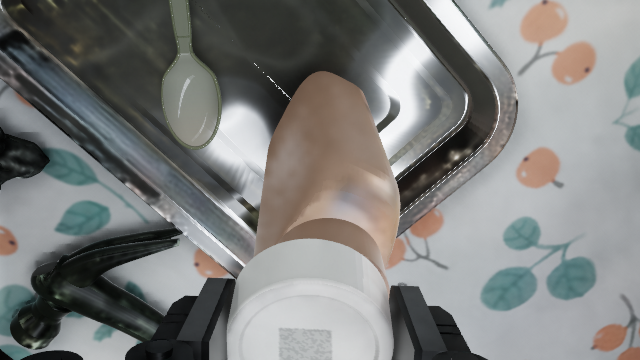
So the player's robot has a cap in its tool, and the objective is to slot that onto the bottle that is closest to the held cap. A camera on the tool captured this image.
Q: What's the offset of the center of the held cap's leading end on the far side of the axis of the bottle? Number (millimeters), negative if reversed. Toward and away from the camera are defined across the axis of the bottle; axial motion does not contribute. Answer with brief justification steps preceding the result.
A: Leading end at (310, 303), bottle at (329, 300)
Gap along the axis ≈ 16.3 mm
Pushed straight on, it lands at (309, 270)
Its miss has a component of 31.3 px toward the camera
Scale that way ≈ 2.89 px/mm
Offset = 31.3 / 2.89 = 10.8 mm
Final answer: -10.8
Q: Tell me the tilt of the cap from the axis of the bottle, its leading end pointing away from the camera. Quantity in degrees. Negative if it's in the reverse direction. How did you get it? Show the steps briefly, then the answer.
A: Leading end at (310, 303)
10 mm back along its center line: (309, 329)
If it were straight, that would be at (311, 327)
The difference has a component of 2.0 px away from the camera
At about 3.28 px/mm, that's 2.0 / 3.28 = 0.6 mm
Its back end leans asin(0.6 / 10) = 3° that way, so its leading end points toward the camera
Final answer: -3
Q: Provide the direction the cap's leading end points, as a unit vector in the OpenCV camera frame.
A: [0.00, -0.45, 0.89]
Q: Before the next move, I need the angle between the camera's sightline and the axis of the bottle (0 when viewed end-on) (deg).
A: 35
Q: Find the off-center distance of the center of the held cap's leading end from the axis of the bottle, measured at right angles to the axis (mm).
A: 12.1
